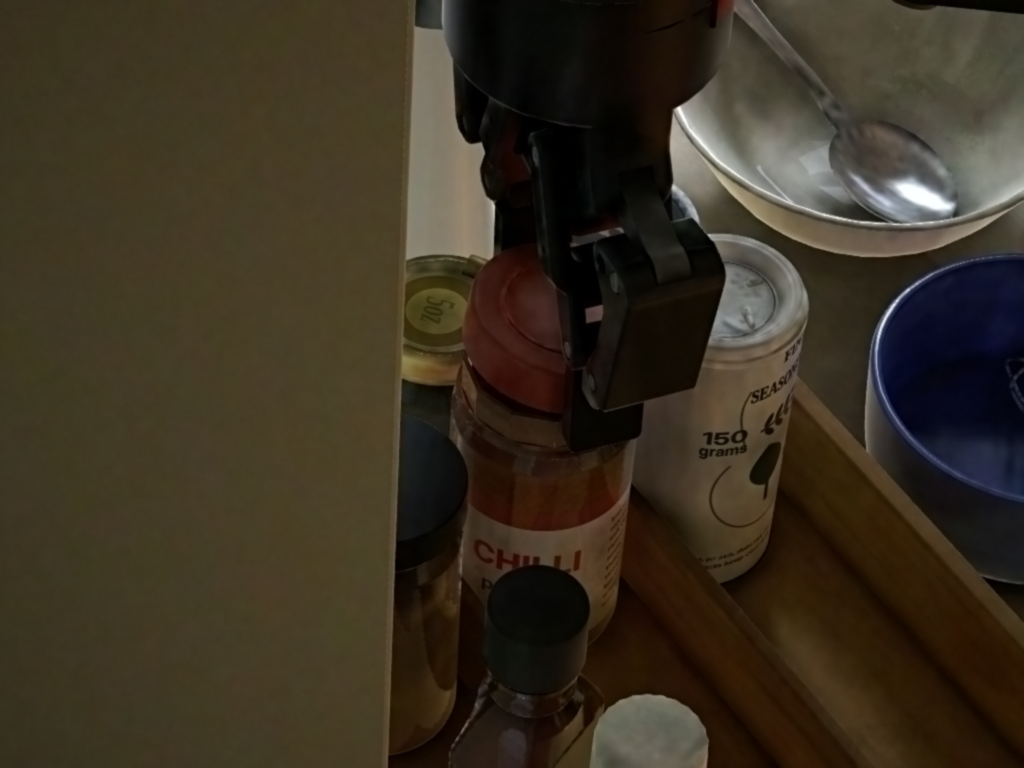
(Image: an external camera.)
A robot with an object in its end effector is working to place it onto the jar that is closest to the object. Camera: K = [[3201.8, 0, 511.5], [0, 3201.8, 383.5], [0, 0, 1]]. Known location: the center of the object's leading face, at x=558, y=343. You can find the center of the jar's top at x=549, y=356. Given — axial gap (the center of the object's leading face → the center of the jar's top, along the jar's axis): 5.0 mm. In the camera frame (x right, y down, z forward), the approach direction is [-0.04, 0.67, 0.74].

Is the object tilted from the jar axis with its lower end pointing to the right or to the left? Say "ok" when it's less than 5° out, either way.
Left
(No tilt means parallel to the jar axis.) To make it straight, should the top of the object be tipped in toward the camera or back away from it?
It should be tipped 3.2 degrees in toward the camera.
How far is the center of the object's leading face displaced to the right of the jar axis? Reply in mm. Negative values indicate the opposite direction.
2.2
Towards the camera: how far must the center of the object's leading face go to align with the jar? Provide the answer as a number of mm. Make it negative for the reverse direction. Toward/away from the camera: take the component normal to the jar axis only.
0.4
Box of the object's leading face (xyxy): [462, 275, 653, 415]
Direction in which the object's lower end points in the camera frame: [-0.18, 0.69, 0.70]
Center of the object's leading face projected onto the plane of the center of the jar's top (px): x=557, y=355
